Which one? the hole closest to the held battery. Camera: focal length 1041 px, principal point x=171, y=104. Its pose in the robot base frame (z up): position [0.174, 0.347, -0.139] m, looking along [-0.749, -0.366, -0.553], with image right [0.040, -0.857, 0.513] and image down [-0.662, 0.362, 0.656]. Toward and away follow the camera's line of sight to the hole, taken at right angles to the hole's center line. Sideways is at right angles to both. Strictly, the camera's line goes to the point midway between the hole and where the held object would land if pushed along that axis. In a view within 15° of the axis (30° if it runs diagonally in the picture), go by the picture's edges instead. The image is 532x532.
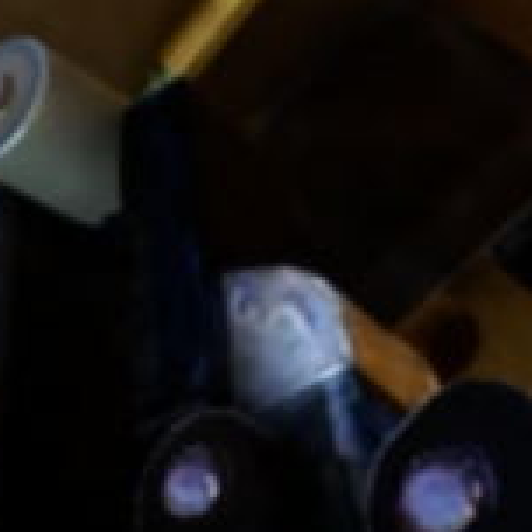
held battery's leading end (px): x=274, y=260
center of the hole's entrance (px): x=435, y=335
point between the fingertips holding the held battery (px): x=137, y=178
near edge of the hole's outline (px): x=475, y=357
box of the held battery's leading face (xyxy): [230, 209, 320, 312]
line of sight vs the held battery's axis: 40.3 degrees
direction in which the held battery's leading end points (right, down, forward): [0.63, 0.43, 0.65]
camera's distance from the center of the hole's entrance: 18.9 cm
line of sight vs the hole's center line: 16.3 degrees
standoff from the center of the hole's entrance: 57 mm
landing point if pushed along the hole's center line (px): x=398, y=327
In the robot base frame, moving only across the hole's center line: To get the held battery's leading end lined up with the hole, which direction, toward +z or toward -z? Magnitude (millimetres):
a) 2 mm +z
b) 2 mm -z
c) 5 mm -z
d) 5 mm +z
d
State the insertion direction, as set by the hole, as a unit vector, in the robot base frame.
[-0.81, -0.58, 0.00]
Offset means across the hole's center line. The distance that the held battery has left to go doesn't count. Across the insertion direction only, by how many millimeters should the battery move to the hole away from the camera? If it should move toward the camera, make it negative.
-6 mm
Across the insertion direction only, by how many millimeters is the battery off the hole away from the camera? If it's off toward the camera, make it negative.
+6 mm
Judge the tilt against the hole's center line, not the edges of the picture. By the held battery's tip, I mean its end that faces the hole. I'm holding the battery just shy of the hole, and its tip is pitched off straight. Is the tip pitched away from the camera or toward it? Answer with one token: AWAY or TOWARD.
TOWARD
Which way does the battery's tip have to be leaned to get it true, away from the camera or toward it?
Away
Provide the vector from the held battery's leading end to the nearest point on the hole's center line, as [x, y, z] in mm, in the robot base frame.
[2.4, -3.3, 5.3]
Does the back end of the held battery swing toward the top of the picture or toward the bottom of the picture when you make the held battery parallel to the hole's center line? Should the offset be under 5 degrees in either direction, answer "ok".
ok
